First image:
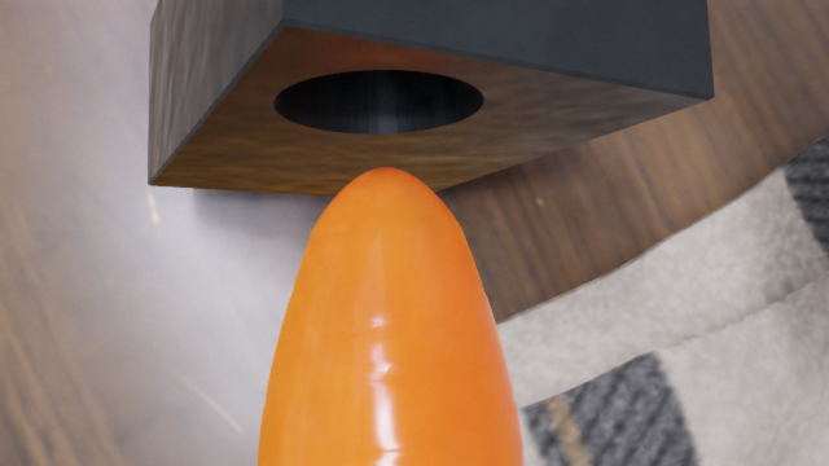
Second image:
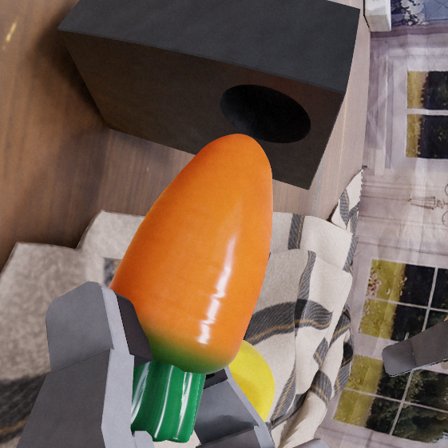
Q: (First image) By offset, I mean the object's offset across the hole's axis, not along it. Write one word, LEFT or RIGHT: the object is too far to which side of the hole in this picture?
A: RIGHT

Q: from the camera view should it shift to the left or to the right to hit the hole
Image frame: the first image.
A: to the left

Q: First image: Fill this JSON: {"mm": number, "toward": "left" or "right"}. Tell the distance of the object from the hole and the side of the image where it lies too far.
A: {"mm": 0.7, "toward": "right"}

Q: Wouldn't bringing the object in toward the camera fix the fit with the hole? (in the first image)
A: Yes

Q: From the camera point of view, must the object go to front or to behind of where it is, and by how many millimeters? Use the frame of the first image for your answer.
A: To front, 4.3 mm
